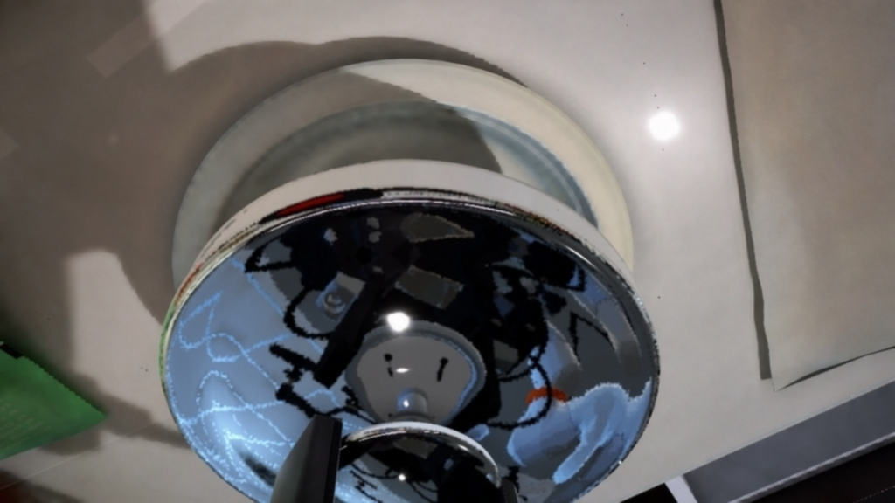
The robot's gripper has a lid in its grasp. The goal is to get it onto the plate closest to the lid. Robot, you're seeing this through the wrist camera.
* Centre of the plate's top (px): (409, 302)
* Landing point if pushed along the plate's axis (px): (413, 308)
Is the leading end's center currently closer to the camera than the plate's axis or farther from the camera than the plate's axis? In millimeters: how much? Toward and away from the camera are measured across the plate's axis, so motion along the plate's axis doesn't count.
Farther, 2.4 mm
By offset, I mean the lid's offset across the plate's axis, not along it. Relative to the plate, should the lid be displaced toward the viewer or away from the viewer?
Toward the viewer
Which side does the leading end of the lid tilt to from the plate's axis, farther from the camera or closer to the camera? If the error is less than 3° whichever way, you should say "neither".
Closer
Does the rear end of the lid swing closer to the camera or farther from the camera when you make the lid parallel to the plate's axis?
Closer
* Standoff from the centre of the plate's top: 30.2 mm
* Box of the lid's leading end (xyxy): [180, 157, 643, 500]
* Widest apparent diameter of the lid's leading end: 463 px
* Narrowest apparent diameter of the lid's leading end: 341 px
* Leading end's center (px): (414, 368)
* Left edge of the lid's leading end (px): (187, 366)
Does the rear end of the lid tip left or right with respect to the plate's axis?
Left
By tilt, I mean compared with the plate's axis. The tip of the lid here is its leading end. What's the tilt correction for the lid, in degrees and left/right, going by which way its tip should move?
4° left
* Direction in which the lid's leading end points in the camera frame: [-0.01, -0.54, 0.84]
